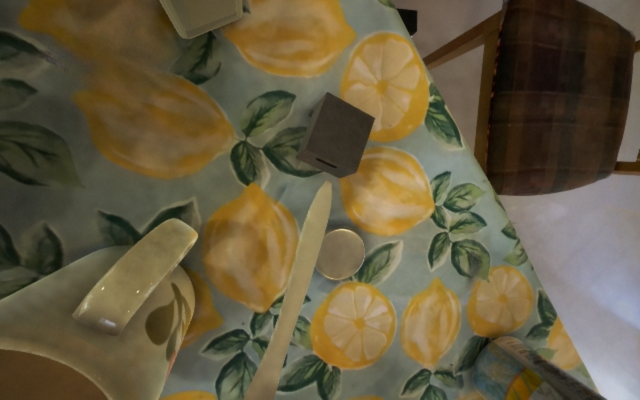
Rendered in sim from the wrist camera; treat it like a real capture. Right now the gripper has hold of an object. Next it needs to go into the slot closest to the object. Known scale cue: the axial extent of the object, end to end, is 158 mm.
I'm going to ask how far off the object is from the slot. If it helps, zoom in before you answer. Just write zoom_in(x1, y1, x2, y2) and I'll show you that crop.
zoom_in(260, 150, 380, 270)
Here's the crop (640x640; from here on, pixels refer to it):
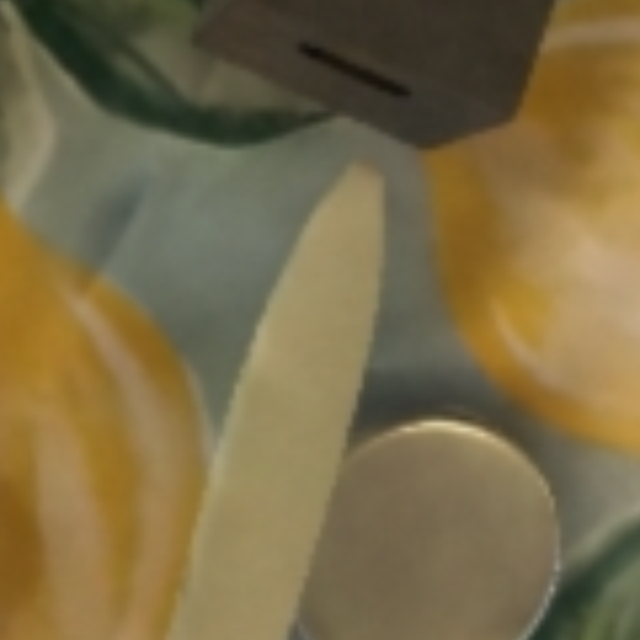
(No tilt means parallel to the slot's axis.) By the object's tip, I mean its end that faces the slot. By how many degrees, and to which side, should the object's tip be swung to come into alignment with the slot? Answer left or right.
3 degrees, right
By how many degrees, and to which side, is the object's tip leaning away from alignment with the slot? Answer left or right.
3 degrees, left
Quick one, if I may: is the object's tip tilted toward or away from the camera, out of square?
Away
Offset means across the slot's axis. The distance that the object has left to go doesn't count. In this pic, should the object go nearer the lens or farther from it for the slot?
Nearer
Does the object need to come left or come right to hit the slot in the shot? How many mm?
Left, 4.5 mm
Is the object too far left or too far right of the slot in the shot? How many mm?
Right, 4.5 mm
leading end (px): [367, 160]
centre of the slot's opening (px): [354, 71]
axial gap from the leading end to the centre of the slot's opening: 7.7 mm
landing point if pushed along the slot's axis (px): [390, 95]
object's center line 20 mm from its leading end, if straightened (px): [303, 336]
